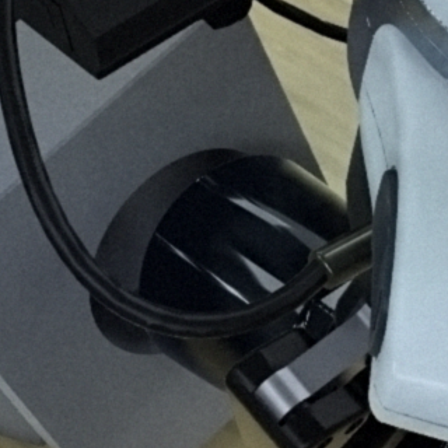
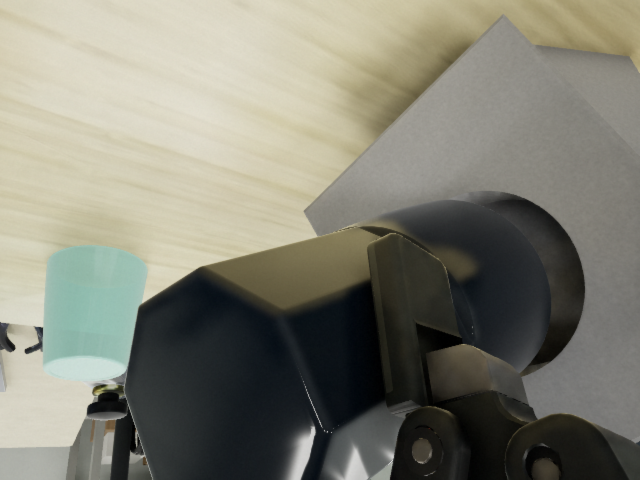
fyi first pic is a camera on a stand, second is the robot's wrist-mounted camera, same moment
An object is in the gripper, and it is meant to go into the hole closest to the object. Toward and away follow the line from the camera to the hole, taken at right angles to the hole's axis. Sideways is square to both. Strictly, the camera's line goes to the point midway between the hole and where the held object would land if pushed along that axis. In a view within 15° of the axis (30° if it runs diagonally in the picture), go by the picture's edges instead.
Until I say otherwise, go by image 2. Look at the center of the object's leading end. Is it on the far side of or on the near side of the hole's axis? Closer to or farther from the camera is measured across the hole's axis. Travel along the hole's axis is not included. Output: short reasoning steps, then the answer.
Image 2: leading end at (448, 295), hole at (480, 284)
Image 1: leading end at (235, 263), hole at (187, 254)
Let g be the gap along the axis, d the offset away from image 2's camera, and s the offset downward in image 2
s ≈ 3.1 mm
In image 2 it looks 12.8 mm out along the axis: 0.34 g + 0.94 d - 0.02 s = 12.8
In image 1 it looks 14.2 mm out along the axis: 0.75 g + 0.43 d - 0.5 s = 14.2
Solving: g = 16.6 mm, d = 7.7 mm
Answer: Far side
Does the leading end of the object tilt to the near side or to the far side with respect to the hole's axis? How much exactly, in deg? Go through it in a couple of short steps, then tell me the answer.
Leading end at (448, 295)
50 mm back along its center line: (393, 321)
If it were straight, that would be at (385, 303)
The difference has a component of 5.2 px to the near side
At about 2.7 px/mm, that's 5.2 / 2.7 = 1.9 mm
Its rear end leans asin(1.9 / 50) = 2° that way, so its leading end points to the far side
Answer: Far side, 2°
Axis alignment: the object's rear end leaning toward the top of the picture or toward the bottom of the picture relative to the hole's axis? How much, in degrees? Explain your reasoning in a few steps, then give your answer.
Leading end at (448, 295)
50 mm back along its center line: (393, 321)
If it were straight, that would be at (385, 303)
The difference has a component of 18.6 px toward the bottom of the picture
At about 3.13 px/mm, that's 18.6 / 3.13 = 5.9 mm
Its rear end leans asin(5.9 / 50) = 7° that way, so its leading end points toward the top of the picture
Answer: Down, 7°
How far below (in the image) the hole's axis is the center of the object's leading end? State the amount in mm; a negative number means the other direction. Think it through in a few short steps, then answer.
Leading end at (448, 295), hole at (480, 284)
Gap along the axis ≈ 16.6 mm
Pushed straight in, it lands at (463, 293)
Its miss has a component of 7.4 px toward the bottom of the picture
Scale that way ≈ 2.38 px/mm
Offset = 7.4 / 2.38 = 3.1 mm
Answer: +3.1
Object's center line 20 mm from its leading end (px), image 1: (270, 287)
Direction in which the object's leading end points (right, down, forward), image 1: [-0.55, -0.40, 0.73]
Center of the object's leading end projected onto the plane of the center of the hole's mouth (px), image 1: (206, 239)
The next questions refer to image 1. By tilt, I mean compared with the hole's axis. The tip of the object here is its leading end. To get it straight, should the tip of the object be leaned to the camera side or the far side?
Lean it 7° to the camera side.
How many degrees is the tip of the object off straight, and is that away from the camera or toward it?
7°, away from the camera
